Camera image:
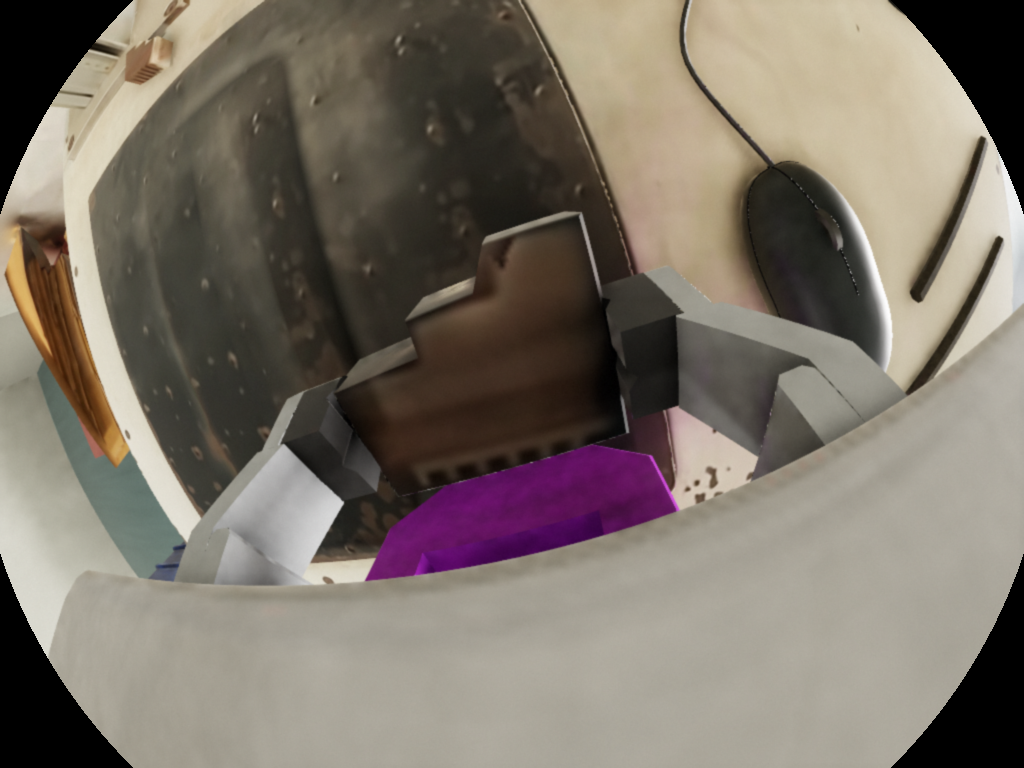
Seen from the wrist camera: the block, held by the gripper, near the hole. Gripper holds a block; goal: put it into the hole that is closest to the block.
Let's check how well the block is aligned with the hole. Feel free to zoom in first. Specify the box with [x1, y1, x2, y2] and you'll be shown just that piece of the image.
[240, 208, 800, 768]
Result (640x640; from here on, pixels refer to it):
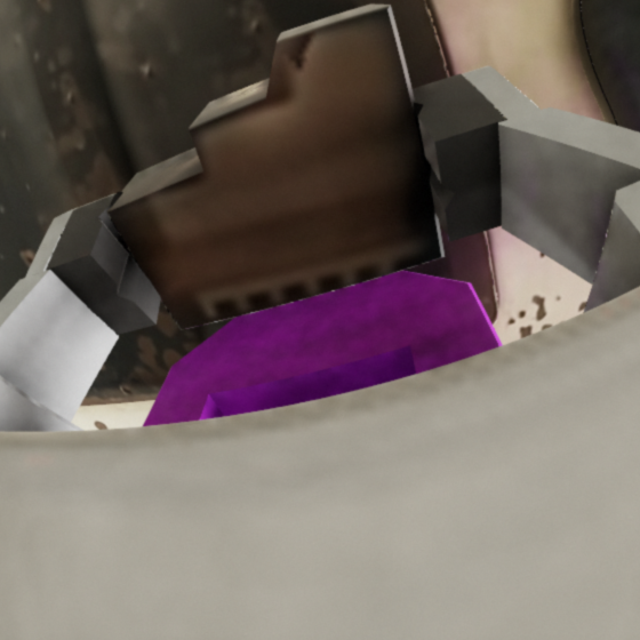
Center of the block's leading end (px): [305, 273]
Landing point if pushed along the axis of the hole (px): [352, 377]
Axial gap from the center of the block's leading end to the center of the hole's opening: 27.1 mm
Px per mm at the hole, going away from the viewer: 3.0
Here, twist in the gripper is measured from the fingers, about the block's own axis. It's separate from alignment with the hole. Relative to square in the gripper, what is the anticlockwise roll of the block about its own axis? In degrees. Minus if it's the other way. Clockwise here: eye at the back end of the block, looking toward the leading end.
0
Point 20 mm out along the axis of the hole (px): [259, 330]
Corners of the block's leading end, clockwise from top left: [196, 280], [421, 213], [446, 259], [180, 333]
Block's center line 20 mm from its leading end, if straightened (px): [261, 174]
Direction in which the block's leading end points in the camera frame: [0.32, 0.84, 0.43]
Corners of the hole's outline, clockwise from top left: [208, 394], [410, 345], [421, 400], [190, 445]
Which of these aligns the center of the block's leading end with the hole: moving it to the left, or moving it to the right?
Left
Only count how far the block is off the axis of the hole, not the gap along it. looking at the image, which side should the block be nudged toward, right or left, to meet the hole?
left
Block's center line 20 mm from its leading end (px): [264, 178]
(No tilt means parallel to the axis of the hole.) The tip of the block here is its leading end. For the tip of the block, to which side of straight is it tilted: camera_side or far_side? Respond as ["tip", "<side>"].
["tip", "far_side"]
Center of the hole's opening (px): [299, 400]
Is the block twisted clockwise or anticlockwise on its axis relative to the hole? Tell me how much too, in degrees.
2° anticlockwise
